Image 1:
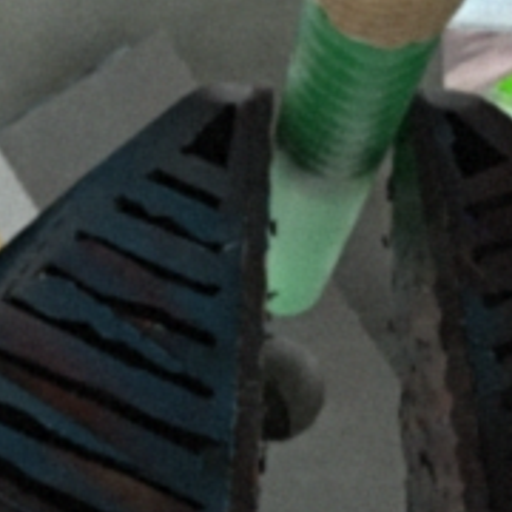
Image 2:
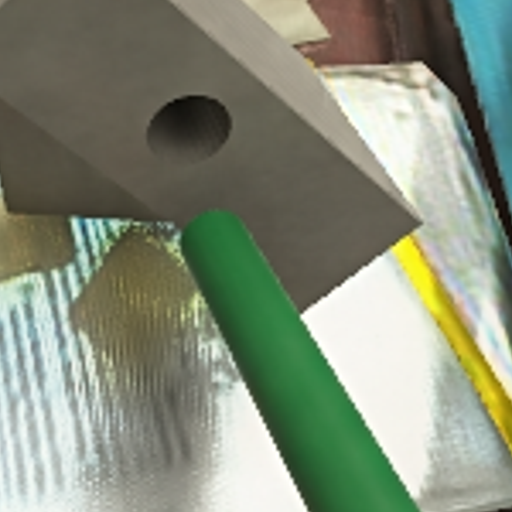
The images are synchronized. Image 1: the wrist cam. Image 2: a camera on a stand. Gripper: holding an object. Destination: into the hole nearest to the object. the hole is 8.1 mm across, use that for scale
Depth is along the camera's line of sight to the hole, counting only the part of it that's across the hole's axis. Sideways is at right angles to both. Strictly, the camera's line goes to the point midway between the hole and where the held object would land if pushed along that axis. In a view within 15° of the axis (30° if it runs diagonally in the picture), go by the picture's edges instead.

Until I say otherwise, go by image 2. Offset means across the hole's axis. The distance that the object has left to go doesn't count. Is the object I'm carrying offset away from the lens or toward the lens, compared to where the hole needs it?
It's offset away from the lens.

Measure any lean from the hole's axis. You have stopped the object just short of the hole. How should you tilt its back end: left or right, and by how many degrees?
Left, 5°

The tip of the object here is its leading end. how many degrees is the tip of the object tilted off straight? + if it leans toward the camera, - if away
-2°

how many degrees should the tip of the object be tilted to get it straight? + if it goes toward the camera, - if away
+2°

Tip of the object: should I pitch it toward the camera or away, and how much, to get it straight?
Toward, 2°
